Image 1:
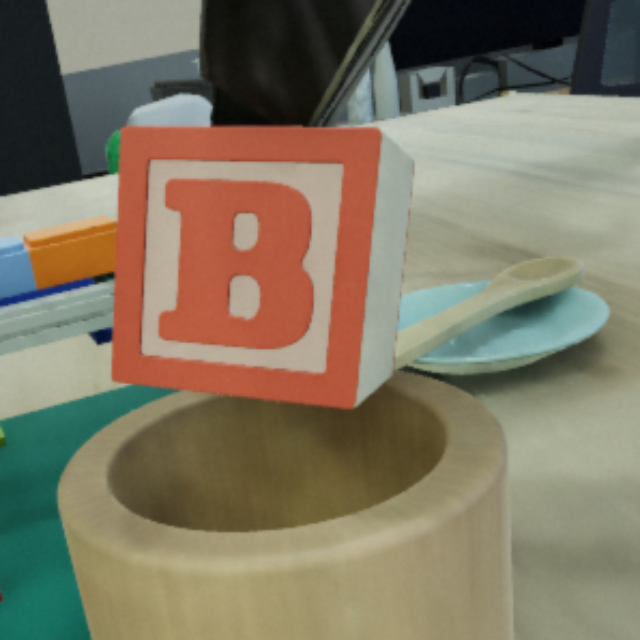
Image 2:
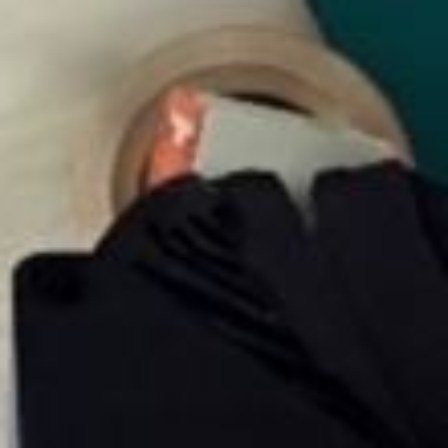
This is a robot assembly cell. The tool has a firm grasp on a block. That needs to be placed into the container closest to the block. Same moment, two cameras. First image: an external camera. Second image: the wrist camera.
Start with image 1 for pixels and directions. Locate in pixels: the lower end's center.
[262, 379]
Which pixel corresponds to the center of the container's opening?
[271, 443]
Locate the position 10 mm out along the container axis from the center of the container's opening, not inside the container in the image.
[261, 372]
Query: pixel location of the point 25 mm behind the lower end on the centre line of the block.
[277, 176]
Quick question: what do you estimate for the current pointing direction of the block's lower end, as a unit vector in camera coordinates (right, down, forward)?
[-0.05, 0.98, 0.21]
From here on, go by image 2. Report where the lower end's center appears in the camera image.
[239, 190]
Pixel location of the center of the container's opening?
[240, 191]
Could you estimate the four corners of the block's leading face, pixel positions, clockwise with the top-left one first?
[171, 85], [348, 125], [306, 293], [131, 254]
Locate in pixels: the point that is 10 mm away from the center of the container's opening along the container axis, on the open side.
[239, 190]
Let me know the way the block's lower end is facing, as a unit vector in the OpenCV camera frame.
[-0.01, -0.09, 1.00]
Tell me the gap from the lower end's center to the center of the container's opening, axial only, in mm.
9.1 mm
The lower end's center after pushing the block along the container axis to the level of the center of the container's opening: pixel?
[240, 191]
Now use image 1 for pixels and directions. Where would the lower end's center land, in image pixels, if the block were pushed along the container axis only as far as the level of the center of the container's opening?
[271, 443]
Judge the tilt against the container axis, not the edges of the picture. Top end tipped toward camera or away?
away
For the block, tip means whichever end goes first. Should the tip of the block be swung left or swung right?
It should be swung right.
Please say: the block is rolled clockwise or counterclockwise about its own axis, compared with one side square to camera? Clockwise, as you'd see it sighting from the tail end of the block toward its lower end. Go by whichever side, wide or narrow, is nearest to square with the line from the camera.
Clockwise
